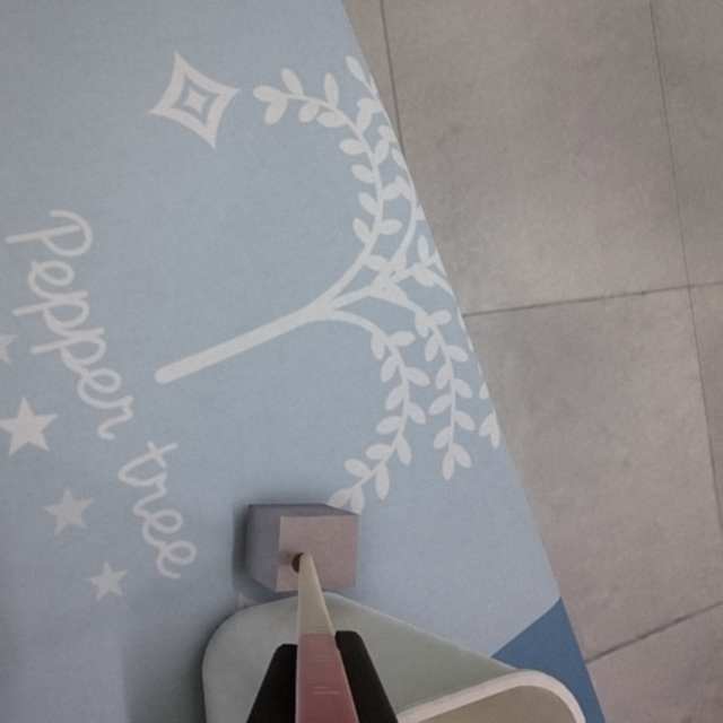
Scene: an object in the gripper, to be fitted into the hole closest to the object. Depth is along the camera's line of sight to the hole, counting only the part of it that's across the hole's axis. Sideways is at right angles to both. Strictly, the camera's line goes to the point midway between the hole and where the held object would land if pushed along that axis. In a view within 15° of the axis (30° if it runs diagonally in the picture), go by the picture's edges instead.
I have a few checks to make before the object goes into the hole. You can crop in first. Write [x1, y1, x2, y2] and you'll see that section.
[290, 500, 410, 620]
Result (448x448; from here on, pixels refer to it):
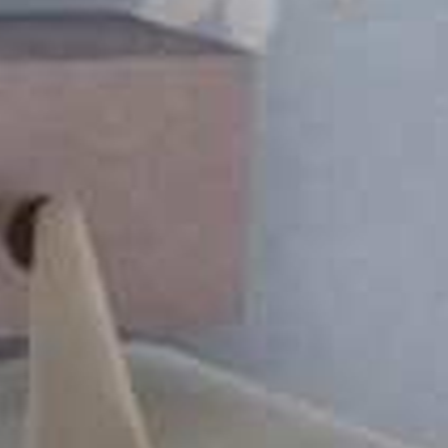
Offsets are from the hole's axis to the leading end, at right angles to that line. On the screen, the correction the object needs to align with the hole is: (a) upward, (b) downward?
(b) downward
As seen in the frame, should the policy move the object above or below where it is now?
Below
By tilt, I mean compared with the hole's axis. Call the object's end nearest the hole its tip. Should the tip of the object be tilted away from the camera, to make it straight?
No
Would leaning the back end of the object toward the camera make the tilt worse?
Yes
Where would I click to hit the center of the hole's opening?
(40, 233)
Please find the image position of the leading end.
(58, 221)
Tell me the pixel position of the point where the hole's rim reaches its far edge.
(71, 248)
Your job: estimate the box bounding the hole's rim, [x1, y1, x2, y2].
[5, 195, 75, 271]
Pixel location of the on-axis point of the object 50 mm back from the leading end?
(65, 280)
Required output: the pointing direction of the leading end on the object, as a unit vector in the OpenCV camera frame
[-0.08, 0.17, 0.98]
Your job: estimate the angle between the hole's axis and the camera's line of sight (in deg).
26°
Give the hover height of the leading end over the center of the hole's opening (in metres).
0.0038 m
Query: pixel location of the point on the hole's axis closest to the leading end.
(57, 241)
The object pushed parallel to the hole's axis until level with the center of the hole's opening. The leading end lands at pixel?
(41, 213)
